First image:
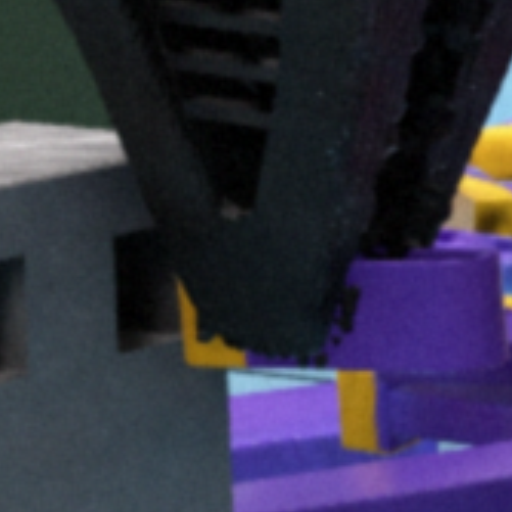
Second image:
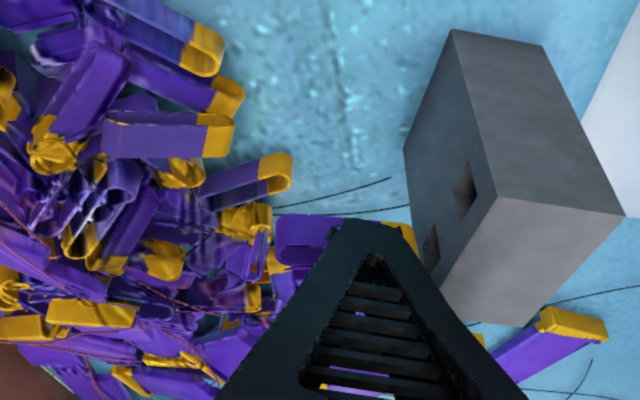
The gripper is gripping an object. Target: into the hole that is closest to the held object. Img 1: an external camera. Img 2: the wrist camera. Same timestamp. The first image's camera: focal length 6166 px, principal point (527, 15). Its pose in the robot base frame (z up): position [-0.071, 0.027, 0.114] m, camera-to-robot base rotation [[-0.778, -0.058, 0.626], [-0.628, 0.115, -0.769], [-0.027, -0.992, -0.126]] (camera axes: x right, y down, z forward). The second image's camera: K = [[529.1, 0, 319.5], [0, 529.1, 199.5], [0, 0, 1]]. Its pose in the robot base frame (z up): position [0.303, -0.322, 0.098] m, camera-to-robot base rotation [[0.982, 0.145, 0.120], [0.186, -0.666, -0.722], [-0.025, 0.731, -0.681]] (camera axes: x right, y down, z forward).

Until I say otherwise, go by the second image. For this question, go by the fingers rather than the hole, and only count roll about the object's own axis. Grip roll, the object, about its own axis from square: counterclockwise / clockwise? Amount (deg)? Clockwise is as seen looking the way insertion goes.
0 degrees
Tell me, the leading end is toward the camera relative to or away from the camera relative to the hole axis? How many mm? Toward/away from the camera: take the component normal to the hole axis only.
away, 3.0 mm
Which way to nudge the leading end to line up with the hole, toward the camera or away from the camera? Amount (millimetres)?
toward, 3.0 mm
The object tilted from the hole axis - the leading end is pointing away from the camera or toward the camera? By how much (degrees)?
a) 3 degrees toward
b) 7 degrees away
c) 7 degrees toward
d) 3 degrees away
d
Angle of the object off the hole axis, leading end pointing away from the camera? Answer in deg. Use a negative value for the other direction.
3
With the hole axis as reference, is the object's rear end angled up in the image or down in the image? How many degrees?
down, 3 degrees
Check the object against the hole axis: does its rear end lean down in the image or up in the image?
down
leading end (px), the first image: (192, 304)
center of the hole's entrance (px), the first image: (152, 286)
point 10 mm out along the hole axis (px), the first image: (224, 295)
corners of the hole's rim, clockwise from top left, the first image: (113, 235), (185, 220), (190, 337), (117, 354)
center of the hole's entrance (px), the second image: (431, 251)
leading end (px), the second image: (416, 249)
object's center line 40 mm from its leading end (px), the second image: (275, 238)
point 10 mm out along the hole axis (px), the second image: (396, 246)
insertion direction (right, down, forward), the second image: [0.98, 0.15, 0.12]
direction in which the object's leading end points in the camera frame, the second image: [0.98, 0.09, 0.17]
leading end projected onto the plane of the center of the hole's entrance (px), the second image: (427, 251)
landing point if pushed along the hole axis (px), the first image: (168, 301)
